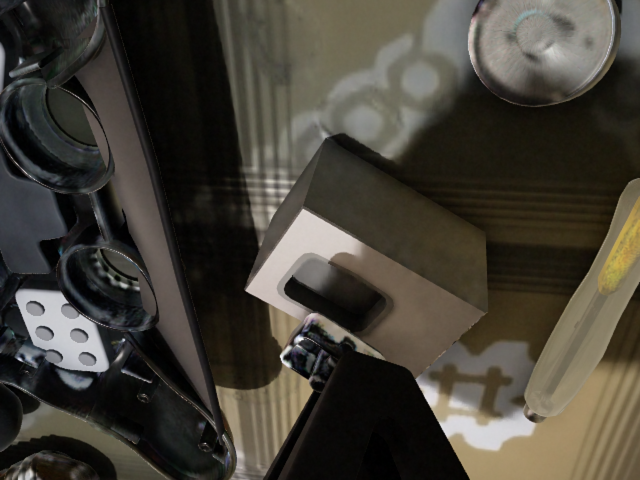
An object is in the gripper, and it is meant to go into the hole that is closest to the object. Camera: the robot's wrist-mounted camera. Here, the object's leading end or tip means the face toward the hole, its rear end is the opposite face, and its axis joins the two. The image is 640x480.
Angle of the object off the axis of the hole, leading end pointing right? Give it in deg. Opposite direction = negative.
6.5

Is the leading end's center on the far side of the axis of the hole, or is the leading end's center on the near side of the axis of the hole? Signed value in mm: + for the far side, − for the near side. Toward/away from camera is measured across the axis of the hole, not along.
-3.5

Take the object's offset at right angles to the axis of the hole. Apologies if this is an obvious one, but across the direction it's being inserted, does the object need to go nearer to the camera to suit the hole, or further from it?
further

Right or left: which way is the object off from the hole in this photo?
It's off to the right.

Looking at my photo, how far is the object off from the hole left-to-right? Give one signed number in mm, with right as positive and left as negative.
+3.0 mm

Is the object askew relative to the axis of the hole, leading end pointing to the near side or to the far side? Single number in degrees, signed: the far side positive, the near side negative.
0.0

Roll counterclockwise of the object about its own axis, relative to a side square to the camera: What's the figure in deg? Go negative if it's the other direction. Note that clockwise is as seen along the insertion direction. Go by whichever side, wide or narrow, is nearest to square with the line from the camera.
-16.6

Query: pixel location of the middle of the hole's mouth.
[335, 295]

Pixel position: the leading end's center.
[338, 346]

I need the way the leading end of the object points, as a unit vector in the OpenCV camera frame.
[0.28, -0.56, 0.78]

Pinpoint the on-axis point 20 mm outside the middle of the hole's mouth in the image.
[321, 359]

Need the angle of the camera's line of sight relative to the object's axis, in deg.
46.0°

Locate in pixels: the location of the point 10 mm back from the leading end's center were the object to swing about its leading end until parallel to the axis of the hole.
[331, 383]

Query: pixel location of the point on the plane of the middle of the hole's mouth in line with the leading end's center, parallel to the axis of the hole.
[351, 287]

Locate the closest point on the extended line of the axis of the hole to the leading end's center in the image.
[322, 355]
